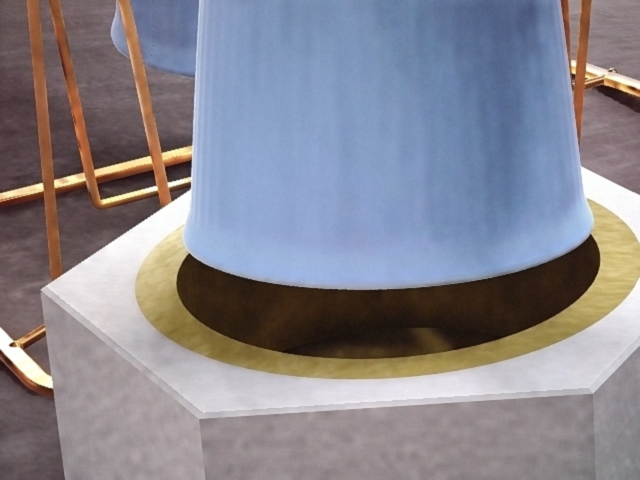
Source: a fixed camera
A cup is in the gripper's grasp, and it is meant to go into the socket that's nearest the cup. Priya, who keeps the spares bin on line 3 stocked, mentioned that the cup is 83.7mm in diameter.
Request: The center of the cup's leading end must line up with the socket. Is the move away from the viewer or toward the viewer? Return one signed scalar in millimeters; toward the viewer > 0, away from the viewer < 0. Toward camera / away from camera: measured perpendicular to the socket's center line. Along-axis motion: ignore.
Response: 0.0
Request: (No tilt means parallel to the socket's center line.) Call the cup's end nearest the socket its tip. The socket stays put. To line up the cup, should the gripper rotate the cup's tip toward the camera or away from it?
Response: Rotate the tip 7° away from the camera.
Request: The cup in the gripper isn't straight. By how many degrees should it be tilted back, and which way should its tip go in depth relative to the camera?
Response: 7°, tip away from the camera
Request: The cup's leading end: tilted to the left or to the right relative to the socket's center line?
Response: Left
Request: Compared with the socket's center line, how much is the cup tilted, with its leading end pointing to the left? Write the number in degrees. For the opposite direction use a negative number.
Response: +2
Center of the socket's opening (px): [387, 264]
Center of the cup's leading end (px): [387, 229]
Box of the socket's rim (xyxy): [176, 183, 599, 358]
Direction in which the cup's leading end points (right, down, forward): [0.04, 0.96, 0.28]
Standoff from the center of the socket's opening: 7.8 mm
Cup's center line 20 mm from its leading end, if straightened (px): [381, 138]
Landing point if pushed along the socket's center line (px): [390, 264]
